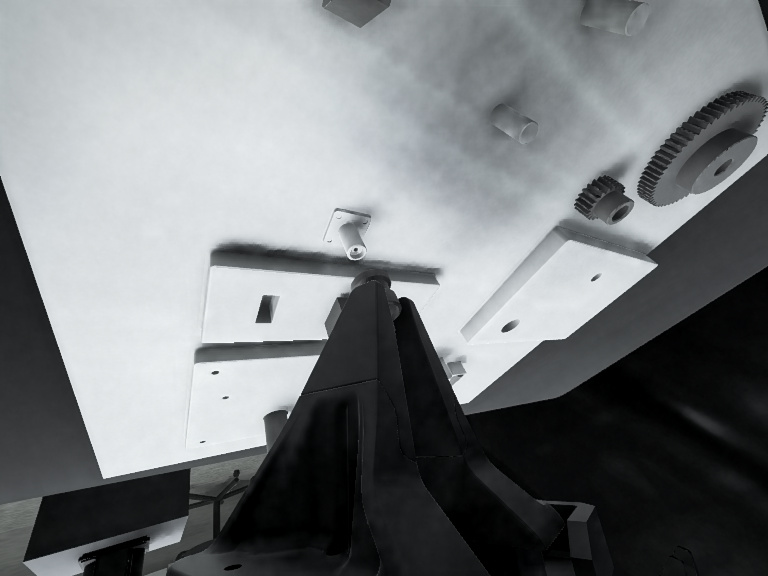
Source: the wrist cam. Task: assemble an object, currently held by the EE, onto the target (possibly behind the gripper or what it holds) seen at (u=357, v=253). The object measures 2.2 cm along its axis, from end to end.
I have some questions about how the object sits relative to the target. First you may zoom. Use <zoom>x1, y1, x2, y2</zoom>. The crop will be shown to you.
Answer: <zoom>310, 210, 410, 310</zoom>
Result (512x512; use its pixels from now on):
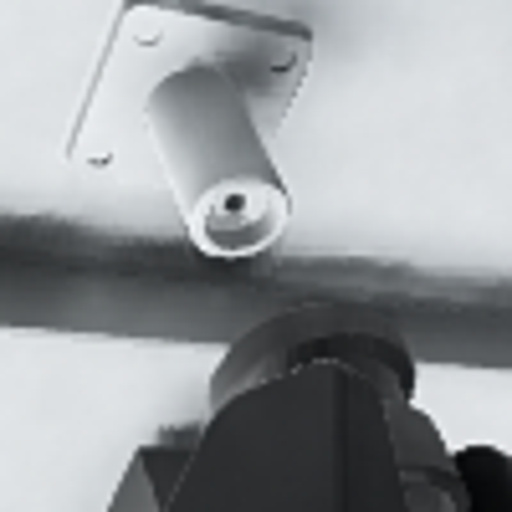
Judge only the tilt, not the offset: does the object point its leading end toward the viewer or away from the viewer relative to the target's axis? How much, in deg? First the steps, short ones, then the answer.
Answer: If it were straight, the object would be seen about 50° from end-on
It's seen about 51° from end-on
Its tail end leans 51 - 50 = 1° away from the viewer, so its leading end points toward the viewer
Final answer: Toward, 1 degree
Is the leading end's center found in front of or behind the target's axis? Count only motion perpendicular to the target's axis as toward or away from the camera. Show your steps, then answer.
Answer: Leading end at (306, 373), target at (242, 220)
Gap along the axis ≈ 18.5 mm
Pushed straight on, it lands at (232, 207)
Its miss has a component of 15.5 px toward the viewer
Scale that way ≈ 9.22 px/mm
Offset = 15.5 / 9.22 = 1.7 mm
Final answer: In front
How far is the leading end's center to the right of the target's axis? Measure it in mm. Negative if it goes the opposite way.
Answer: -0.3
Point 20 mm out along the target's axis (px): (323, 399)
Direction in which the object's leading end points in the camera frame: [-0.33, -0.72, 0.61]
